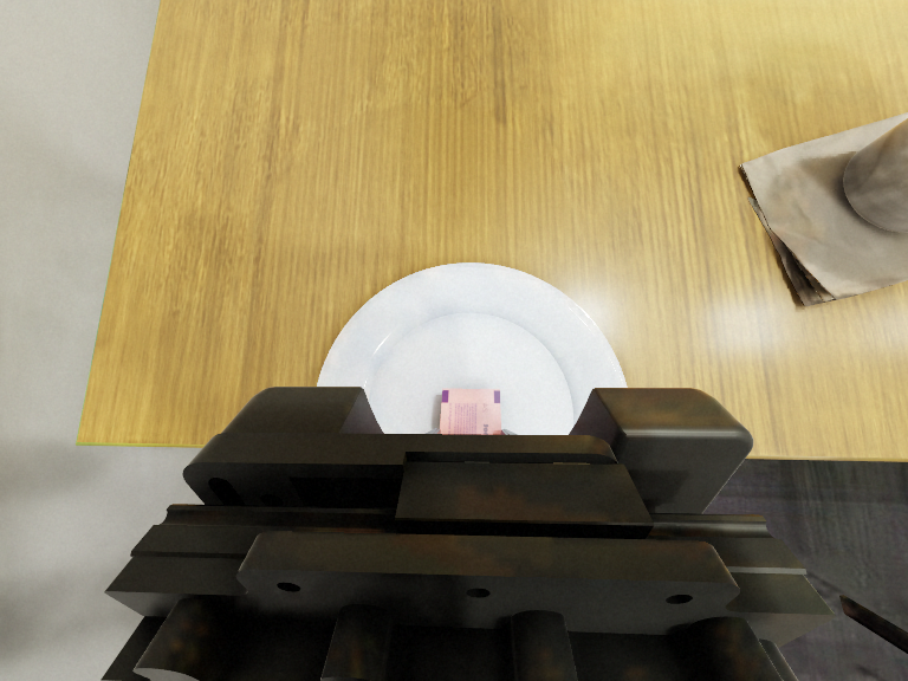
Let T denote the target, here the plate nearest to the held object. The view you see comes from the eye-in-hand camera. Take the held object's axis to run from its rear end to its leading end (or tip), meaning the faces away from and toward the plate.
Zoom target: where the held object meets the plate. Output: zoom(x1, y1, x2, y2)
zoom(230, 121, 790, 681)
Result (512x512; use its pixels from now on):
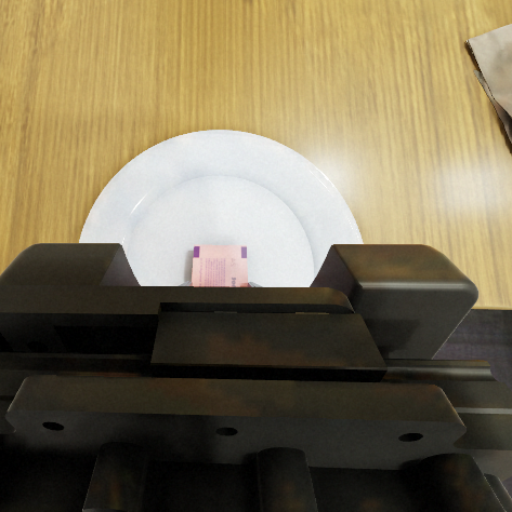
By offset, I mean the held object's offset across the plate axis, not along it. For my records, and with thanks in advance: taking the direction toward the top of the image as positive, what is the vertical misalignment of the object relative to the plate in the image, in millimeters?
-15 mm
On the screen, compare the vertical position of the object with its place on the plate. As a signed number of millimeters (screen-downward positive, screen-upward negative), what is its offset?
+15 mm
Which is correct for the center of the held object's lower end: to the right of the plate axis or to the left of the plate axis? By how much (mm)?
1 mm right
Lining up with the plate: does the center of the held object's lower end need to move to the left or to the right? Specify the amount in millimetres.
1 mm left
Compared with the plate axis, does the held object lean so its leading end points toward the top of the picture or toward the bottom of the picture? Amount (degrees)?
Can't tell exactly from this view: probably between 15° up and 13° down. A closer look or another angle would help.
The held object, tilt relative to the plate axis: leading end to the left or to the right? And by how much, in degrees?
Unclear from this view: somewhere between 15° left and 13° right. A closer look or another angle would help.
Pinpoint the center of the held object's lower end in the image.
(220,296)
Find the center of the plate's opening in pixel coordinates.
(218,268)
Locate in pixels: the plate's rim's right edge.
(353,268)
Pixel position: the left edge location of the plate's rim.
(88,267)
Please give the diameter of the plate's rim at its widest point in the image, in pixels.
272
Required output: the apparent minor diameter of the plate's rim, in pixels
263
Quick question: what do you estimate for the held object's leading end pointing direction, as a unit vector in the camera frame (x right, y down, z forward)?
[0.04, 0.29, 0.96]
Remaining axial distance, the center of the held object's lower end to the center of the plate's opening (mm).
Unclear when looking along the axis: about 6 to 25 mm. A look from the side would help.
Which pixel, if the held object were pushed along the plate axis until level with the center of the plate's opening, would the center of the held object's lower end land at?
(219,293)
